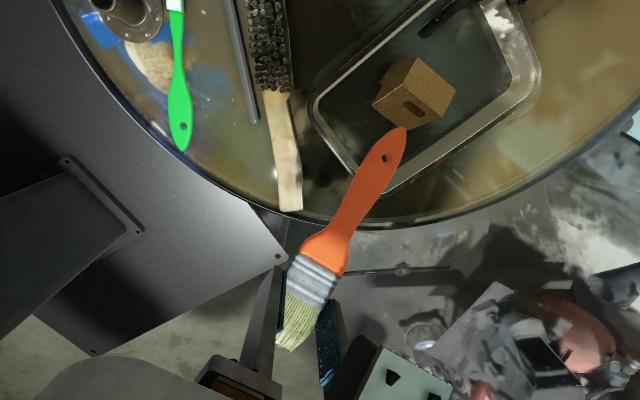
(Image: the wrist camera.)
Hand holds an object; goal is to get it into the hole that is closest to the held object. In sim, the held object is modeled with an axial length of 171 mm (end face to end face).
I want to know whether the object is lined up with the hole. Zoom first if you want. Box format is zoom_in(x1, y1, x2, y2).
zoom_in(330, 60, 480, 210)
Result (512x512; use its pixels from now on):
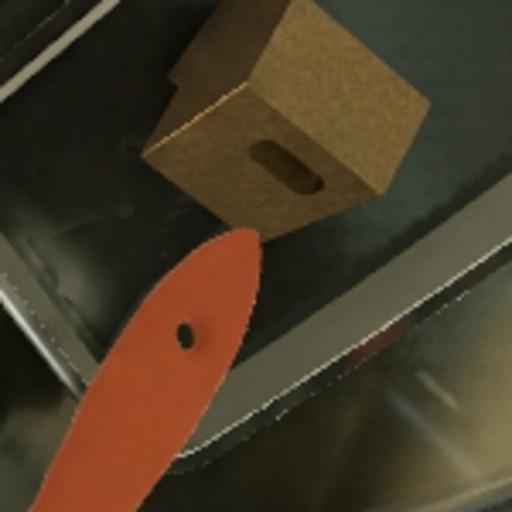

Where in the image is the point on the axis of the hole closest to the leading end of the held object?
(247, 237)

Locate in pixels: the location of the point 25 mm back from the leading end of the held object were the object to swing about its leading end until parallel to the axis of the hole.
(193, 332)

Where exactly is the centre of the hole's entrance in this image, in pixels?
(285, 167)

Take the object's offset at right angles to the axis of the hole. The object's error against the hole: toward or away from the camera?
Toward

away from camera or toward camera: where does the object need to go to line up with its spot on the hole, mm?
away from camera, 2.0 mm

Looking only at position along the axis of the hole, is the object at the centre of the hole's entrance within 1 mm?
no

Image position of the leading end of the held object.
(248, 232)

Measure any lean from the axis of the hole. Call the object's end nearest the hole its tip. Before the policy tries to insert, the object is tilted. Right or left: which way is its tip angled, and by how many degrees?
Right, 2 degrees

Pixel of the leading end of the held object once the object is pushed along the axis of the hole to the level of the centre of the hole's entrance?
(286, 162)

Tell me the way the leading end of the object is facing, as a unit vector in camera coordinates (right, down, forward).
[0.53, -0.84, 0.10]
